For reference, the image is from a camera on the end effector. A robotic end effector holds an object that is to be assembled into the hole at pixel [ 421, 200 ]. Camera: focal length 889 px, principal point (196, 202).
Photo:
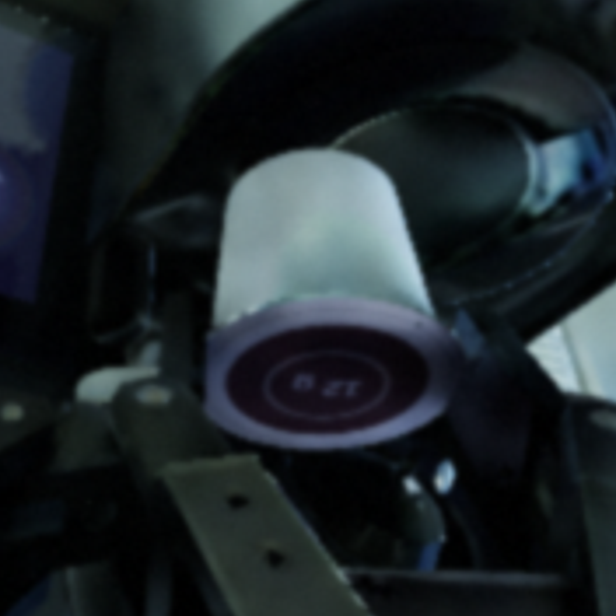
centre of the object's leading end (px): (310, 208)
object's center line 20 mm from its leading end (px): (317, 280)
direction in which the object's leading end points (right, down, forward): [0.02, -0.72, 0.69]
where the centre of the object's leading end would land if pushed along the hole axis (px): (308, 194)
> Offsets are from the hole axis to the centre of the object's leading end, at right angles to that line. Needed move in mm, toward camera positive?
-8 mm
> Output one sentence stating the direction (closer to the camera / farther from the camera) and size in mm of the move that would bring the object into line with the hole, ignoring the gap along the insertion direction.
Move it 8 mm farther from the camera.
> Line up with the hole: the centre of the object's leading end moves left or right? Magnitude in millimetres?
24 mm right
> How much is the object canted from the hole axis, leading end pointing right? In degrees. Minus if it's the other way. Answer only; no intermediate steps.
1
